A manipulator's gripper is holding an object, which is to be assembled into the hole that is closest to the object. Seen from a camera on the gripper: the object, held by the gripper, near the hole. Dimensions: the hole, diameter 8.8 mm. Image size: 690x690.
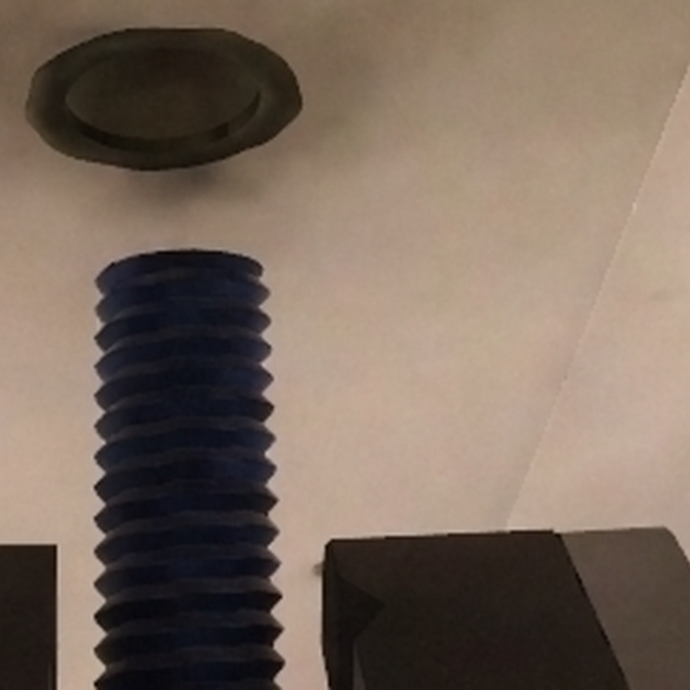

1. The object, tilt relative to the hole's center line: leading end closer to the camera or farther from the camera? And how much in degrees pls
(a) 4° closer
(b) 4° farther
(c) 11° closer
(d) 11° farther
c

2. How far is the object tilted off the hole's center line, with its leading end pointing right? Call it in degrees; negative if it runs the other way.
2

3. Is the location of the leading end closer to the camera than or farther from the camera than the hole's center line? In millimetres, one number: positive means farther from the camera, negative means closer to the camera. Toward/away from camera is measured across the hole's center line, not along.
8.7

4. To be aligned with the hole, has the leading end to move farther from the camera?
No

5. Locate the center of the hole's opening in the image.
(163, 102)

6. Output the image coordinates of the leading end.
(182, 273)

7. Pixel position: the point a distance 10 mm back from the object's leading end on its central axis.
(188, 503)

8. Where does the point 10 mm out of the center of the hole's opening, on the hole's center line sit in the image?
(176, 313)

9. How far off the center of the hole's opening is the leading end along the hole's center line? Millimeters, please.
4.0 mm

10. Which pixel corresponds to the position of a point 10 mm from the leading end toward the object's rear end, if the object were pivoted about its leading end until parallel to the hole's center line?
(196, 490)

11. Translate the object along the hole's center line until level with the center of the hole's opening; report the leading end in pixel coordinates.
(177, 195)

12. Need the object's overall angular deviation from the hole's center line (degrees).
11
